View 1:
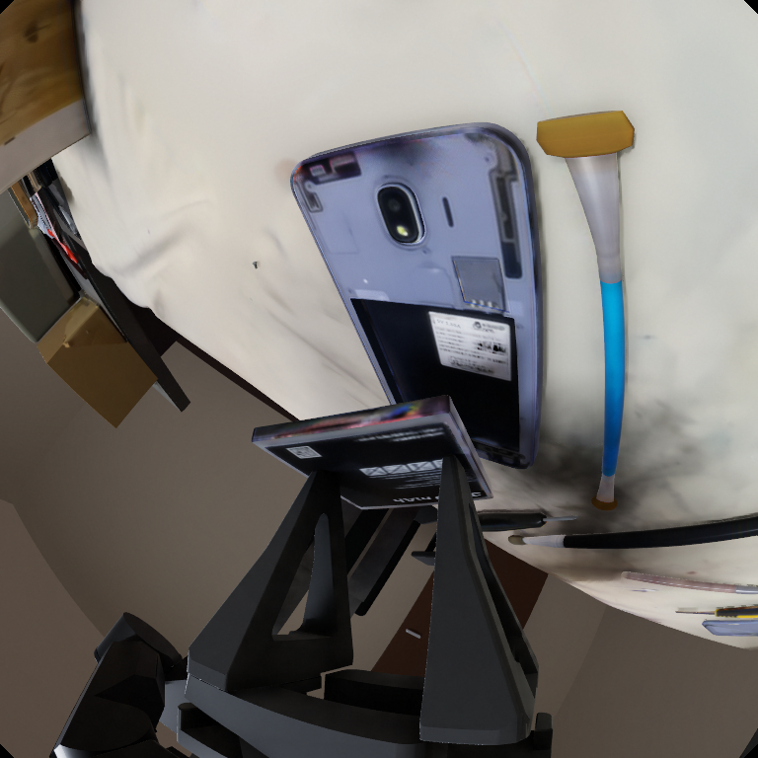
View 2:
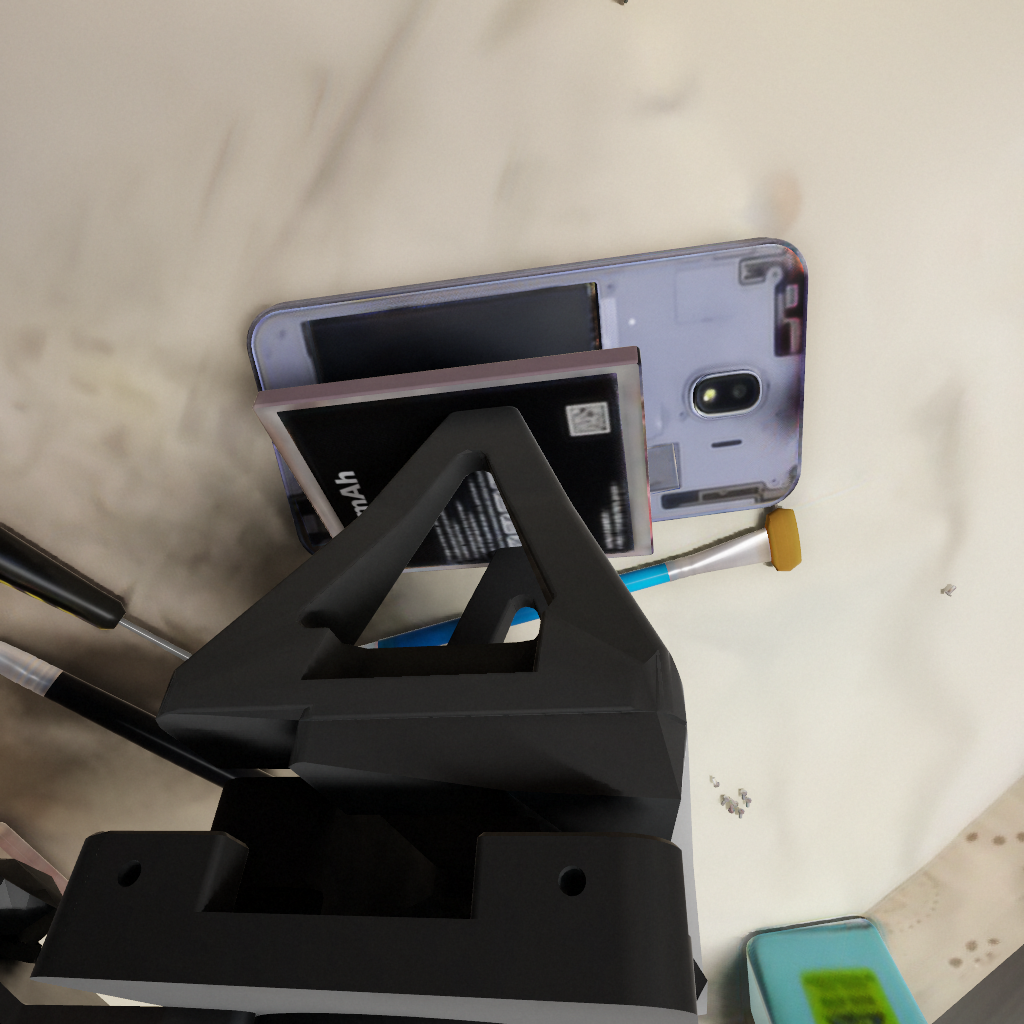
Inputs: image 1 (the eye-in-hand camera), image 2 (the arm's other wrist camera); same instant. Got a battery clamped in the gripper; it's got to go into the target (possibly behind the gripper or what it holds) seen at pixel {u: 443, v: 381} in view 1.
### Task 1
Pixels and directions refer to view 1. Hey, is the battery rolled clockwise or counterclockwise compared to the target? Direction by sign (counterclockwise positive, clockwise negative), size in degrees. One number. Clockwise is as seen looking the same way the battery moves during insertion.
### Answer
4

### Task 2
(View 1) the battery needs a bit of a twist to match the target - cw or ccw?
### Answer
cw

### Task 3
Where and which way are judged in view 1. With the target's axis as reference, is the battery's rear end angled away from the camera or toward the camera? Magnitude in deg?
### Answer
6° toward

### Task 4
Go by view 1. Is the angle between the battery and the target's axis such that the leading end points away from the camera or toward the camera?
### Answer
away

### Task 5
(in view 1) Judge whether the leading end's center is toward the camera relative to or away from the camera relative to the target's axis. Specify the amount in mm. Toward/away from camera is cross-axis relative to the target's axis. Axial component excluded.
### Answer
1.8 mm toward
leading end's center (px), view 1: (391, 465)
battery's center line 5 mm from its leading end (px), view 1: (390, 478)
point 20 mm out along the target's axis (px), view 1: (421, 418)
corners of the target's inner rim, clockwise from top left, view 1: (348, 297), (515, 317), (519, 453), (401, 417)
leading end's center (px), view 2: (474, 472)
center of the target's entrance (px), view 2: (468, 419)
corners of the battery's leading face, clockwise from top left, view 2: (255, 390), (639, 343), (652, 539), (359, 562)
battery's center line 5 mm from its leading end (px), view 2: (472, 488)
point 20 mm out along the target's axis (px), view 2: (467, 440)
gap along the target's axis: 43.1 mm
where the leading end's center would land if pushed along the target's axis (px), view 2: (475, 419)
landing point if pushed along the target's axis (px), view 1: (443, 378)
